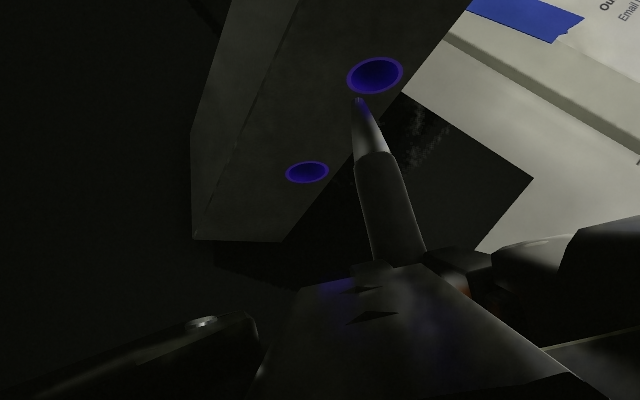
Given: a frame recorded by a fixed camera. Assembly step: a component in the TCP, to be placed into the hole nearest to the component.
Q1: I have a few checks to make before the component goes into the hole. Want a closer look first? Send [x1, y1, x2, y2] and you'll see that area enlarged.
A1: [270, 50, 520, 300]
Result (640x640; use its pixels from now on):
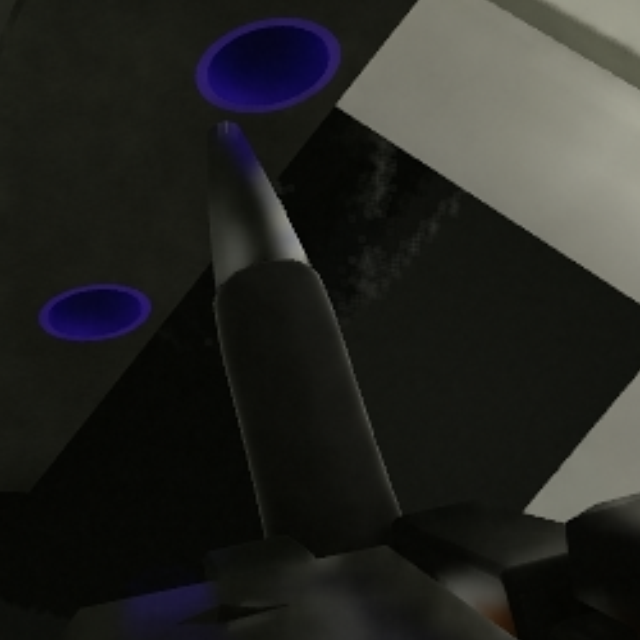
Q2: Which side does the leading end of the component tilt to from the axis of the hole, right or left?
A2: left
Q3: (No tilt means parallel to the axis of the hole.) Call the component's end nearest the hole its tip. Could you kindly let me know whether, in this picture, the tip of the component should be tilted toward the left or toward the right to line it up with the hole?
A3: The tip should be tilted toward the right.
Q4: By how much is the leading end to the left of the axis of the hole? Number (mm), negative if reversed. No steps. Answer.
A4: 5.6
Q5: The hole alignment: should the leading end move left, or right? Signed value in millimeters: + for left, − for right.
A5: -5.6
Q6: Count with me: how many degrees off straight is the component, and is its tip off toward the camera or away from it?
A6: 4 degrees, away from the camera.
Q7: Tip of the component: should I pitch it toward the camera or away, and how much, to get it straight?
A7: Toward, 4°
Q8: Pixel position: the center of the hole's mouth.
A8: (268, 67)
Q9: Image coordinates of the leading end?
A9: (223, 133)
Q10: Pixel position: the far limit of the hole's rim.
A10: (274, 103)
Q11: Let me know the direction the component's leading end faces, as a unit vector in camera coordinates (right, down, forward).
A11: [-0.17, -0.84, 0.51]
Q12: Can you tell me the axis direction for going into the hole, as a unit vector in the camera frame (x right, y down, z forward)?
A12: [-0.12, -0.89, 0.44]
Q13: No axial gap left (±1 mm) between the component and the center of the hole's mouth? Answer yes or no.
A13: no
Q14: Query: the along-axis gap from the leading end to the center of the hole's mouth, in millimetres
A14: 6.6 mm
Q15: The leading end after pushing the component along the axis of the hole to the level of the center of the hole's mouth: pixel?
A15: (213, 79)
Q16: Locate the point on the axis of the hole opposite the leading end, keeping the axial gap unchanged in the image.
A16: (279, 121)
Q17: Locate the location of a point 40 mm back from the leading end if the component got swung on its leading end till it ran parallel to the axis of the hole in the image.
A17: (294, 513)
